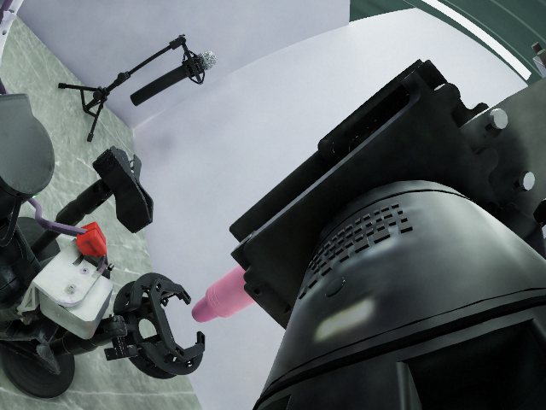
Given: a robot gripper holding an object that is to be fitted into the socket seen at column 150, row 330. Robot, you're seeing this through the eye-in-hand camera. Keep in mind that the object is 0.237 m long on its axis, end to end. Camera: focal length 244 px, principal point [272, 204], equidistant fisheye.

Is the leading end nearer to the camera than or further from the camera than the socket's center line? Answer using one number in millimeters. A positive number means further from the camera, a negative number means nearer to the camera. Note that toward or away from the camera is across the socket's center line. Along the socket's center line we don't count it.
8.6
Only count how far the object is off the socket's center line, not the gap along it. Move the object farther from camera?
No
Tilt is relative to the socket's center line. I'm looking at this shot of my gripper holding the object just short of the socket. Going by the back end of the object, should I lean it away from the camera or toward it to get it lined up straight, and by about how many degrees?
Away from the camera, 21°
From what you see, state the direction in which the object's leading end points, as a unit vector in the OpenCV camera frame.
[-0.72, 0.60, 0.35]
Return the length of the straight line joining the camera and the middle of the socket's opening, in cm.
27.1 cm
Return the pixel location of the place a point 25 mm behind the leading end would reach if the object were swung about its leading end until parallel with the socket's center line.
[219, 306]
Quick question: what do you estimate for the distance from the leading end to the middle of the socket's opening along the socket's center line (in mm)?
57.4 mm
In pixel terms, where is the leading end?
[198, 314]
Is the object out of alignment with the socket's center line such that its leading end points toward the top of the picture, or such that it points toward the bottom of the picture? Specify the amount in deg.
down, 6 deg
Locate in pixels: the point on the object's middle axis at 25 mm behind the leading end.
[213, 305]
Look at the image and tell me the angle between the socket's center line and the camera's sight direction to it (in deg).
49 deg
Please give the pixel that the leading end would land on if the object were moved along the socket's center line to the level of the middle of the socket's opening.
[155, 330]
